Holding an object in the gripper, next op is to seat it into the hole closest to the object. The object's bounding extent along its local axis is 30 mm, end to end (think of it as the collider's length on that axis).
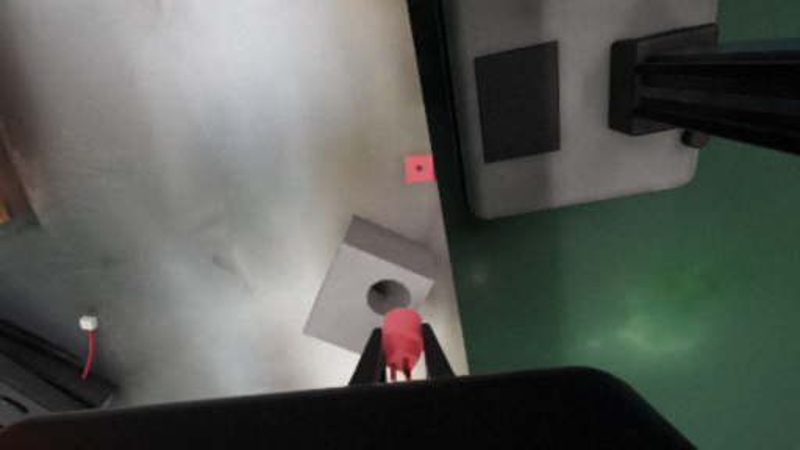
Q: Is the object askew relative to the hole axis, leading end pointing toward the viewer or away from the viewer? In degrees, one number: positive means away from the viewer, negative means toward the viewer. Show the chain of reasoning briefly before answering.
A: If it were straight, the object would be seen about 38° from end-on
It's seen about 42° from end-on
Its tail end leans 42 - 38 = 4° away from the viewer, so its leading end points toward the viewer
Answer: -4

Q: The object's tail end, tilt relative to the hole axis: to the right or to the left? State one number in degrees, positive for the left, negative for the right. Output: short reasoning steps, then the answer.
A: Leading end at x=402, y=322
20 mm back along its center line: x=403, y=359
If it were straight, that would be at x=401, y=356
The difference has a component of 1.8 px to the right
At about 2.65 px/mm, that's 1.8 / 2.65 = 0.7 mm
Its tail end leans asin(0.7 / 20) = 2° that way, so its leading end points to the left
Answer: -2

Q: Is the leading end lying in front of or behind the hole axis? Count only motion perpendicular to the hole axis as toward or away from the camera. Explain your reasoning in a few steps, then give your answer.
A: Leading end at x=402, y=322, hole at x=388, y=298
Gap along the axis ≈ 22.1 mm
Pushed straight in, it lands at x=403, y=292
Its miss has a component of 6.6 px toward the viewer
Scale that way ≈ 1.73 px/mm
Offset = 6.6 / 1.73 = 3.8 mm
Answer: In front

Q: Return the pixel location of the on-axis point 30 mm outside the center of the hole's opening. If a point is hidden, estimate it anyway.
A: x=384, y=341

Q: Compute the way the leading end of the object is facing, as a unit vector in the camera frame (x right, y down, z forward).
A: [-0.01, -0.46, 0.89]
